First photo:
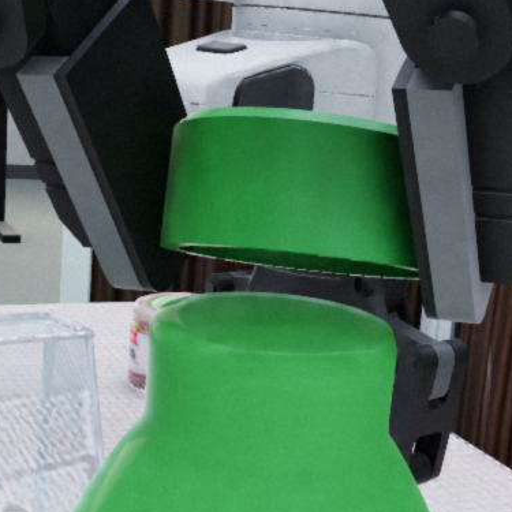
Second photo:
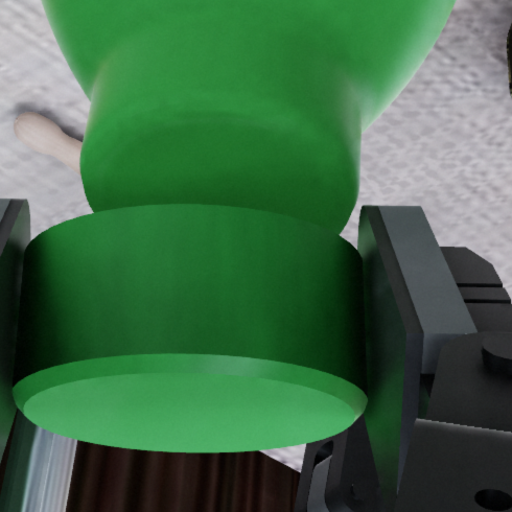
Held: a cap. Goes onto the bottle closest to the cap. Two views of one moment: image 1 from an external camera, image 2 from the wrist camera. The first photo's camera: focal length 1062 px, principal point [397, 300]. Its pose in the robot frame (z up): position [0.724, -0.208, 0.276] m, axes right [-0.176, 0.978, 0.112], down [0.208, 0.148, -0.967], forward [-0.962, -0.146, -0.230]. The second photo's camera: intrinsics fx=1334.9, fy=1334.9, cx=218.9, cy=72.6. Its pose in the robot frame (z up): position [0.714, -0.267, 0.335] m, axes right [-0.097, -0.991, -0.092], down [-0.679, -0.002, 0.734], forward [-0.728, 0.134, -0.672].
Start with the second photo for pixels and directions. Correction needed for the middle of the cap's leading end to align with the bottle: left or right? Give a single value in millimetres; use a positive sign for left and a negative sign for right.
-1.7

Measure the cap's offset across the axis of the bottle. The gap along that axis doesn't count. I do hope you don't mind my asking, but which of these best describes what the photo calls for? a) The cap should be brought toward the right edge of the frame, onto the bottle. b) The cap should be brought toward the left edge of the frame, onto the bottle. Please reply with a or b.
a

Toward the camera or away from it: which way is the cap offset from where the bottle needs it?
Away

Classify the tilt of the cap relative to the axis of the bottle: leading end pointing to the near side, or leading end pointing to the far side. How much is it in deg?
14 deg to the near side

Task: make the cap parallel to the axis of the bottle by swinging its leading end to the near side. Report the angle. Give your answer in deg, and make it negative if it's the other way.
-14

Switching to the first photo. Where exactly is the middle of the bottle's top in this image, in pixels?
[276, 320]

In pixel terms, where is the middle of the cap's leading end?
[306, 263]

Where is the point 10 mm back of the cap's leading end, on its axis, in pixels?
[314, 191]

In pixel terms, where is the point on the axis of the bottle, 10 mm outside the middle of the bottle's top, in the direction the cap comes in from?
[282, 249]

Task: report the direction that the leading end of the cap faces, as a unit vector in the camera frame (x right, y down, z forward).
[-0.11, 0.99, -0.03]

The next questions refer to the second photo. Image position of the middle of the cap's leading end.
[193, 268]

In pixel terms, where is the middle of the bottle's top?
[216, 195]

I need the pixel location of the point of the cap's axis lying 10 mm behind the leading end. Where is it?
[191, 351]

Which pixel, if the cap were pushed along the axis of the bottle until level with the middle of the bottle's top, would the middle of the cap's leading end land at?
[200, 214]

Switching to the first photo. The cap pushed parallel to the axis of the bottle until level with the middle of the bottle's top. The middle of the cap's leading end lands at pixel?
[301, 317]

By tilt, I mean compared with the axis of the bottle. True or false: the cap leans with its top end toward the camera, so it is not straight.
False

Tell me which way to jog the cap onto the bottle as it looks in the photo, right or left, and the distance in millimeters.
Left, 3.3 millimeters

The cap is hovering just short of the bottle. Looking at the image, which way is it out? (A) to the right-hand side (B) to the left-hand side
A
